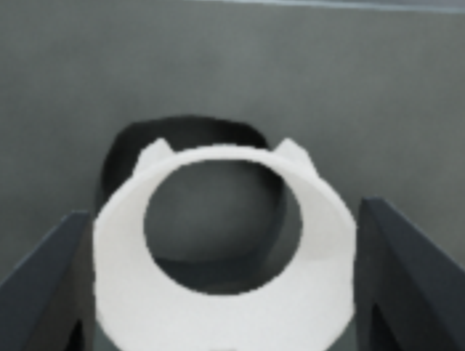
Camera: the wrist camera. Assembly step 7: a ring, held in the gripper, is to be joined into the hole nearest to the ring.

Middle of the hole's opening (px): (190, 205)
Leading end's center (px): (223, 228)
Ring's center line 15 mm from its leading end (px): (224, 270)
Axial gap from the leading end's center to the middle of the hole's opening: 22 mm
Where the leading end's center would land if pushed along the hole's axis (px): (222, 177)
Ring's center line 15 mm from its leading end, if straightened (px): (223, 273)

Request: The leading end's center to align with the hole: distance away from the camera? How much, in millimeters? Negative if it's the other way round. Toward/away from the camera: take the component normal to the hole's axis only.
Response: 6

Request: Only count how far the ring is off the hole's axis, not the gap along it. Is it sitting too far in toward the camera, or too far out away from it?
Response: Too far in toward the camera
